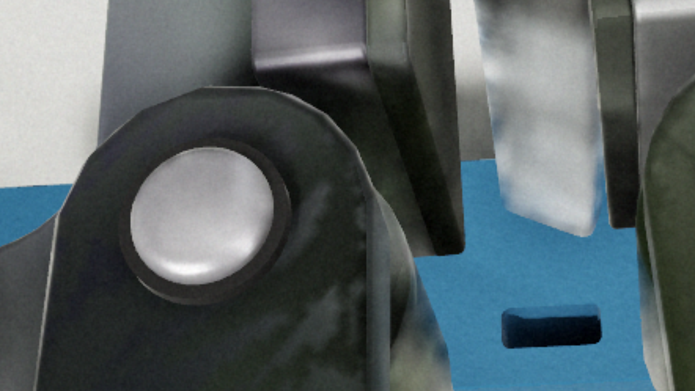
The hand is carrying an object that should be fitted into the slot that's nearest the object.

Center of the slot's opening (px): (551, 325)
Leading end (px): (551, 209)
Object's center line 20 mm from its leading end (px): (542, 122)
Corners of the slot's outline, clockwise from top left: (500, 308), (600, 303), (602, 344), (501, 349)
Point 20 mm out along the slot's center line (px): (540, 265)
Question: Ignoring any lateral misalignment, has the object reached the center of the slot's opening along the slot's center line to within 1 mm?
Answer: No
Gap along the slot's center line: 28.1 mm
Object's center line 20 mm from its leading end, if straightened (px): (539, 125)
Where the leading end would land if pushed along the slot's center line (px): (565, 301)
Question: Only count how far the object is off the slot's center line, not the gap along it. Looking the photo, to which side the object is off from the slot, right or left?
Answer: Right
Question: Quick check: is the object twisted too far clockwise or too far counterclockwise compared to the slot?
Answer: clockwise
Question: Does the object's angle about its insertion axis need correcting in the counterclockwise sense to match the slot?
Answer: Yes.
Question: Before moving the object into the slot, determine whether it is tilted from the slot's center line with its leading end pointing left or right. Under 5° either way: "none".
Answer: none
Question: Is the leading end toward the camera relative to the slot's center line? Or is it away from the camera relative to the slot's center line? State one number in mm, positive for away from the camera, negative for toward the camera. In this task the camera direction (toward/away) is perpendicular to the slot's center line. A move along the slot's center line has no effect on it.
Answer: 2.7
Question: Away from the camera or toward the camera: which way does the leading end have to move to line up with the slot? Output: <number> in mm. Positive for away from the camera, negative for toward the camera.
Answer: -2.7
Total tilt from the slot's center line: 1°
